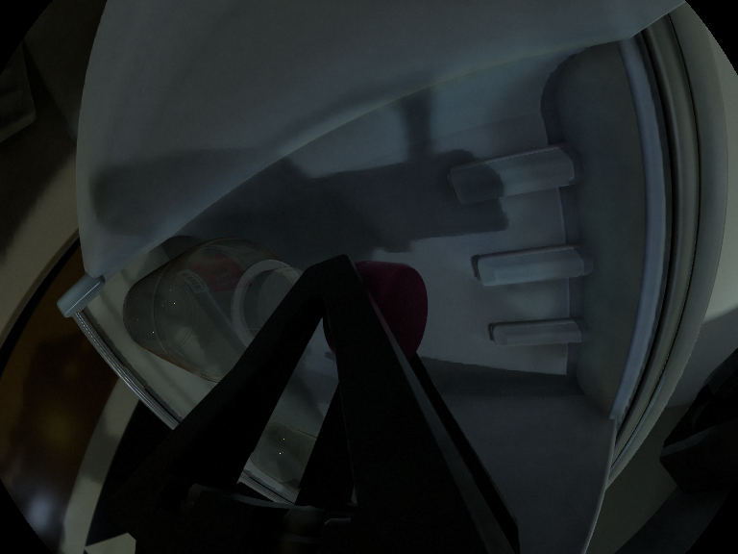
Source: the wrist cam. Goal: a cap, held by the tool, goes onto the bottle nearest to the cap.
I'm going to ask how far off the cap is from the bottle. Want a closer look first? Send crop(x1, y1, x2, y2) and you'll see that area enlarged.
crop(250, 180, 460, 390)
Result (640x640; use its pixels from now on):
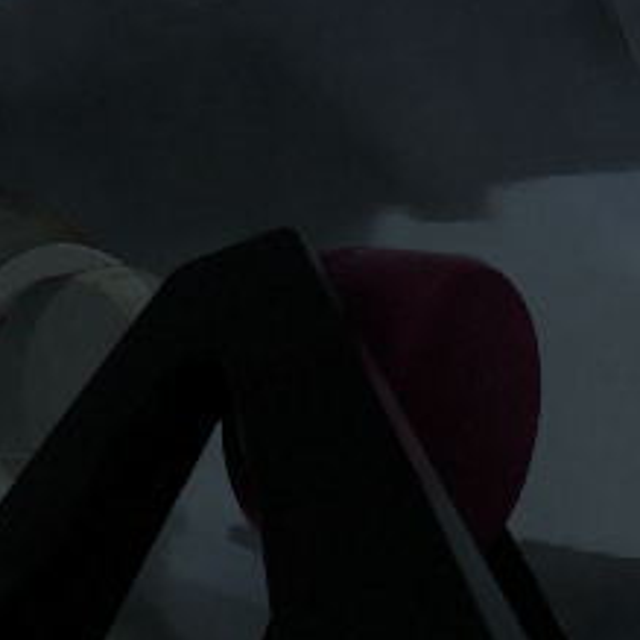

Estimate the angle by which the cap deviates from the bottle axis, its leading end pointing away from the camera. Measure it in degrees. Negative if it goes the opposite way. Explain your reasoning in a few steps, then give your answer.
Leading end at [331, 401]
10 mm back along its center line: [414, 417]
If it were straight, that would be at [416, 397]
The difference has a component of 1.8 px toward the camera
At about 5.73 px/mm, that's 1.8 / 5.73 = 0.3 mm
Its back end leans asin(0.3 / 10) = 2° that way, so its leading end points away from the camera
Answer: 2

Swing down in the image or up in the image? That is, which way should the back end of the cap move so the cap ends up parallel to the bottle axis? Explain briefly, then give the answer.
Leading end at [331, 401]
10 mm back along its center line: [414, 417]
If it were straight, that would be at [416, 397]
The difference has a component of 19.9 px down in the image
At about 10.78 px/mm, that's 19.9 / 10.78 = 1.8 mm
Its back end leans asin(1.8 / 10) = 10° that way, so its leading end points up in the image
Answer: up

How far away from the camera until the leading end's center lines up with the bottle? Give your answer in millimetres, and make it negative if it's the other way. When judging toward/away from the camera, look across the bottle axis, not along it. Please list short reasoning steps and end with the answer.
Leading end at [331, 401], bottle at [129, 390]
Gap along the axis ≈ 15.3 mm
Pushed straight on, it lands at [222, 404]
Its miss has a component of 91.5 px away from the camera
Scale that way ≈ 6.97 px/mm
Offset = 91.5 / 6.97 = 13.1 mm
Answer: -13.1

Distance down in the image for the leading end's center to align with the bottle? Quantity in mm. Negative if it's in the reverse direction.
-1.9

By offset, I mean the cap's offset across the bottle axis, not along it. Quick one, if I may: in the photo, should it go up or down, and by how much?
Up, 1.9 mm

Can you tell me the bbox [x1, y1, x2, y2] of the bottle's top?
[24, 263, 217, 517]

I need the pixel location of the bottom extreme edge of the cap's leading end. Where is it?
[317, 550]

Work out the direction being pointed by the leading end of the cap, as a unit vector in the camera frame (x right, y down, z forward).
[-0.79, -0.08, 0.61]

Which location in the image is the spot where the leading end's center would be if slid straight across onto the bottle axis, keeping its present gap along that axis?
[239, 384]
